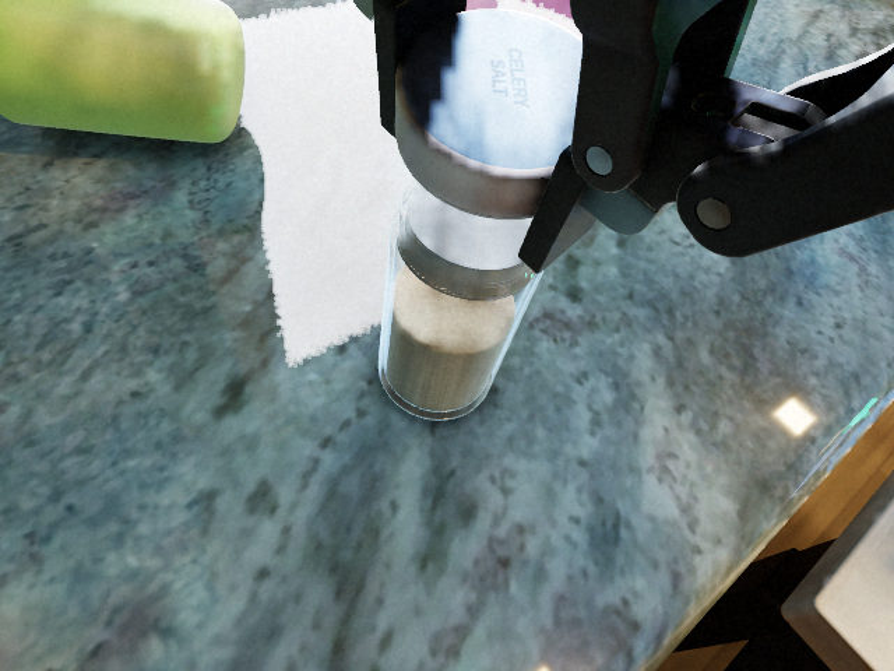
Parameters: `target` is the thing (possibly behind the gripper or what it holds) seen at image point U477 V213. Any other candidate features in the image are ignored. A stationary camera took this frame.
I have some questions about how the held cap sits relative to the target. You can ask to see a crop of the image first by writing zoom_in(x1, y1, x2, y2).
zoom_in(320, 0, 710, 390)
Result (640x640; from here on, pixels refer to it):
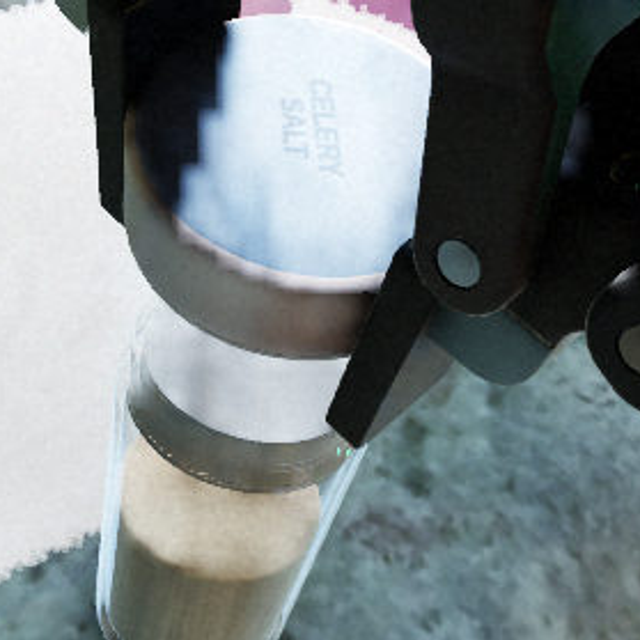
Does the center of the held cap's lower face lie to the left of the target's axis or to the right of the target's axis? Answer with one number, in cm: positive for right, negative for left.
-0.01
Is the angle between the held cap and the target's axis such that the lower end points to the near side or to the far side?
far side
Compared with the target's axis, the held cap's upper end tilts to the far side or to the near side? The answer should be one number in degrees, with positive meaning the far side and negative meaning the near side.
-12.2
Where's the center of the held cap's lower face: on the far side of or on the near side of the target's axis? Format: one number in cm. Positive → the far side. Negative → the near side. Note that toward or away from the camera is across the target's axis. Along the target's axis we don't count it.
-0.04
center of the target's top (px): (258, 349)
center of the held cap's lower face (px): (291, 224)
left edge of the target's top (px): (135, 316)
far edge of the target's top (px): (279, 272)
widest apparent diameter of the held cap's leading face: 335 px
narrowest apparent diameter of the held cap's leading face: 253 px
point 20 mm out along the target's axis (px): (286, 244)
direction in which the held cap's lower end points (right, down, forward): [-0.09, 0.38, 0.92]
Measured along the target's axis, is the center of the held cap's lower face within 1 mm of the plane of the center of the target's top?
no
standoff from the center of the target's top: 2.35 cm
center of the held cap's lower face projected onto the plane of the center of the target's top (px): (257, 351)
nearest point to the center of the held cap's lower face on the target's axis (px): (292, 222)
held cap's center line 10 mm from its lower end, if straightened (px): (309, 156)
